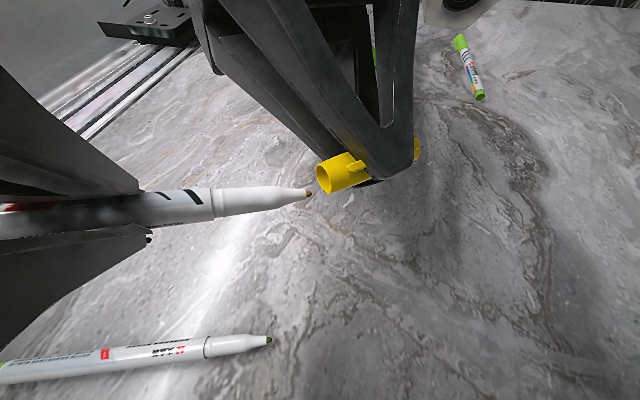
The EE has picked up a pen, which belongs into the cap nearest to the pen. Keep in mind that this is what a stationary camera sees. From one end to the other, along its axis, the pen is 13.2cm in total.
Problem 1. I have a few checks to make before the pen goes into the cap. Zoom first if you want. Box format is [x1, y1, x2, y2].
[240, 130, 380, 270]
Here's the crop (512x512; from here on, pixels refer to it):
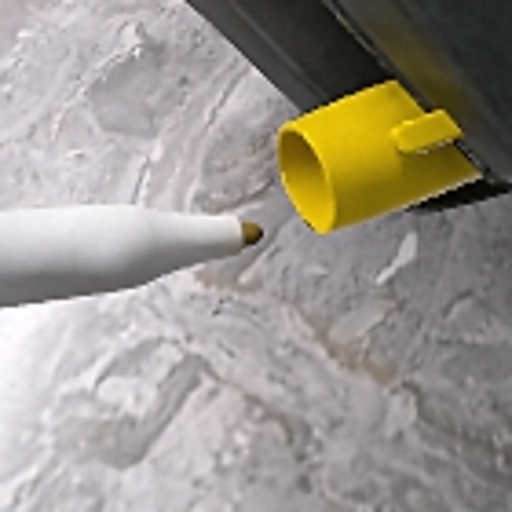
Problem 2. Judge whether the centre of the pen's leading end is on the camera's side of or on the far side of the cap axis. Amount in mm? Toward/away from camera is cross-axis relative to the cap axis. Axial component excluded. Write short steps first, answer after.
Leading end at [262, 232], cap at [304, 180]
Gap along the axis ≈ 3.7 mm
Pushed straight in, it lands at [295, 219]
Its miss has a component of 22.5 px away from the camera
Scale that way ≈ 3.79 px/mm
Offset = 22.5 / 3.79 = 5.9 mm
Answer: far side, 5.9 mm
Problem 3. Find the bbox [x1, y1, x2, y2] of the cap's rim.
[279, 131, 331, 228]
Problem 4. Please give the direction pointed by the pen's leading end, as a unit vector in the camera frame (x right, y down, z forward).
[0.91, -0.11, 0.41]
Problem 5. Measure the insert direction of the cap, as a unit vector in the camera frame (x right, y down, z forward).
[0.87, -0.36, 0.33]
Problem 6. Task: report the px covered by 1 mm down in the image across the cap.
10.8
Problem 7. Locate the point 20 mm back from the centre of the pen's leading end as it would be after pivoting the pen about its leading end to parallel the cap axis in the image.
[66, 311]
